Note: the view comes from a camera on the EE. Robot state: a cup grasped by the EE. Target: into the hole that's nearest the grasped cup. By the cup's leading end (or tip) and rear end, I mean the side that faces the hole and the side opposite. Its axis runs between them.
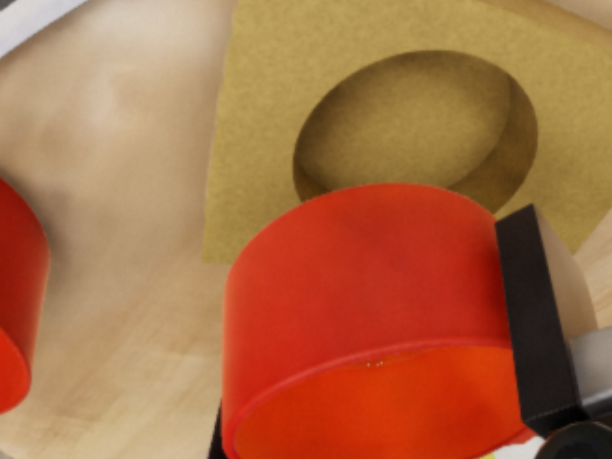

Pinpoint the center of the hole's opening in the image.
(420, 163)
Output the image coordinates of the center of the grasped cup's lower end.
(370, 287)
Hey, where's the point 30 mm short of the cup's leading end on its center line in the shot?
(398, 416)
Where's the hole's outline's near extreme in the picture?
(393, 55)
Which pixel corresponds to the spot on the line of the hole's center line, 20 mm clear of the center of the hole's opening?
(441, 218)
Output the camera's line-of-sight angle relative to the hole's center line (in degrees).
41°
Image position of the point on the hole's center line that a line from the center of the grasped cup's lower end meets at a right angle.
(457, 260)
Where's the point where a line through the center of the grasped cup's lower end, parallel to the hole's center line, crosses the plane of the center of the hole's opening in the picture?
(347, 186)
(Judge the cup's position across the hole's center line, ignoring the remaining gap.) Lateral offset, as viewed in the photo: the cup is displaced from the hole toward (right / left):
Left
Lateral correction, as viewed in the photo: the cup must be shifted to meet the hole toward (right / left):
Right
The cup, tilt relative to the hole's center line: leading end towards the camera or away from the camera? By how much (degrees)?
0°
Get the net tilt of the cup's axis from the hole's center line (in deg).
0°
